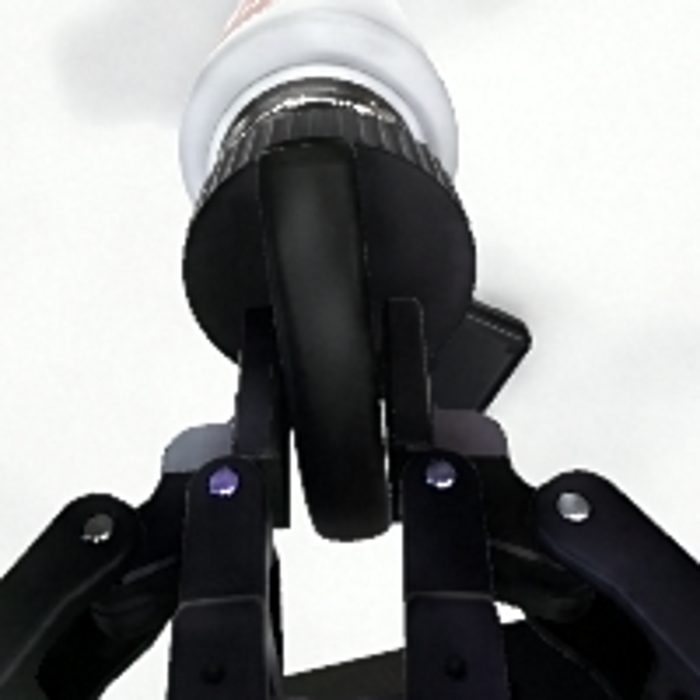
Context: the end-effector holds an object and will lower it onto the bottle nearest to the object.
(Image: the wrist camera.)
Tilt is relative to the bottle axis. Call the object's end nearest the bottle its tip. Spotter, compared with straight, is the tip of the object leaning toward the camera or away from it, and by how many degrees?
Toward the camera, 4.4°
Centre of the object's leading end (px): [327, 232]
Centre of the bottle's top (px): [318, 197]
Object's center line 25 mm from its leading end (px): [329, 285]
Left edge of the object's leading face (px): [195, 234]
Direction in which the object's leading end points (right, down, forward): [0.00, -0.48, 0.88]
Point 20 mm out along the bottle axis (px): [318, 226]

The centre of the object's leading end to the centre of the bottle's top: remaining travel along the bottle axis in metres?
Unclear at this size: about 0.0140 to 0.0370 m. A closer look would help.
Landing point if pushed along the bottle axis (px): [326, 201]
